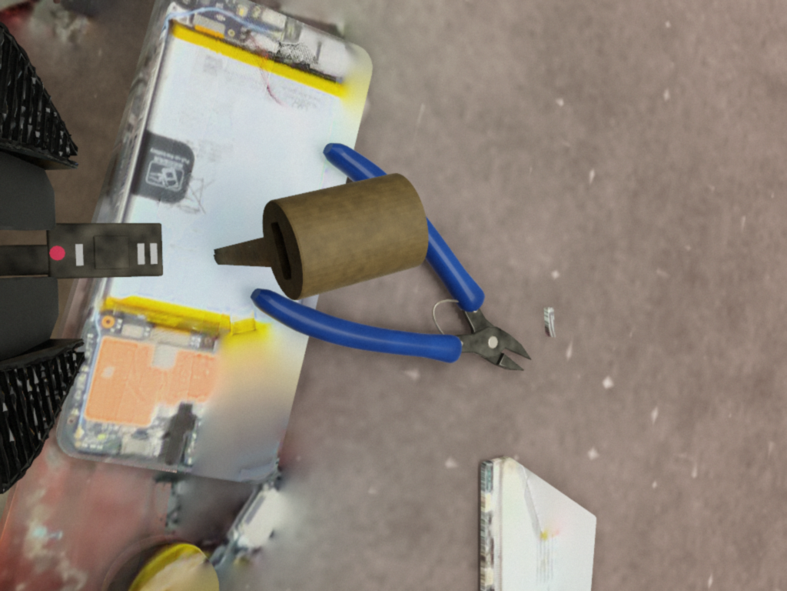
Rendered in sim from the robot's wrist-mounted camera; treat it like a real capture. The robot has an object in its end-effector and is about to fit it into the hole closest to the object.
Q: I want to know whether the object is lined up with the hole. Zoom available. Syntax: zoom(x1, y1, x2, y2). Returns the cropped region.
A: zoom(0, 0, 470, 470)
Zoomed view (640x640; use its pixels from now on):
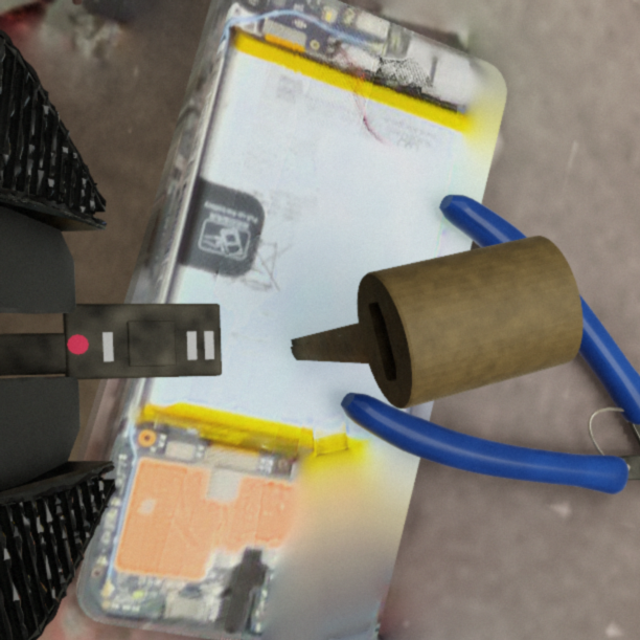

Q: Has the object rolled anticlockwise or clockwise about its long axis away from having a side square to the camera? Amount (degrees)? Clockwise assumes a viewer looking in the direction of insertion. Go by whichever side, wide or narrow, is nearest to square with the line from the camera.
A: 0 degrees

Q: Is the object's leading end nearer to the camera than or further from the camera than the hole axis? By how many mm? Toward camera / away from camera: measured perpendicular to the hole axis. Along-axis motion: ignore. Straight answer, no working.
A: 2.8 mm nearer

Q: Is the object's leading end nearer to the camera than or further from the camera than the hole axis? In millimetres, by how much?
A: 2.8 mm nearer

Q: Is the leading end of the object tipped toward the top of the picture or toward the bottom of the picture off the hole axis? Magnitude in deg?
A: 12 degrees down

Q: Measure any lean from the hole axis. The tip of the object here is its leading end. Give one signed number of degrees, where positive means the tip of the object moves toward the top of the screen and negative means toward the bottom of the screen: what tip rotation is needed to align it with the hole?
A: 12

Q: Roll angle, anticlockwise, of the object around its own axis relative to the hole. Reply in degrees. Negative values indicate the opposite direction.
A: -1

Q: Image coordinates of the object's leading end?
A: (219, 339)

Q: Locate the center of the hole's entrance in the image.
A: (383, 341)

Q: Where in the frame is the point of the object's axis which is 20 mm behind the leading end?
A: (101, 341)

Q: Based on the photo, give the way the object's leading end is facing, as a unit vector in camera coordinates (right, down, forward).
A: [0.90, -0.04, 0.44]

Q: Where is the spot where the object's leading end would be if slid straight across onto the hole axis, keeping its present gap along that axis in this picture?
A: (227, 380)

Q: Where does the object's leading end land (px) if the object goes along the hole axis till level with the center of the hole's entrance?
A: (378, 302)
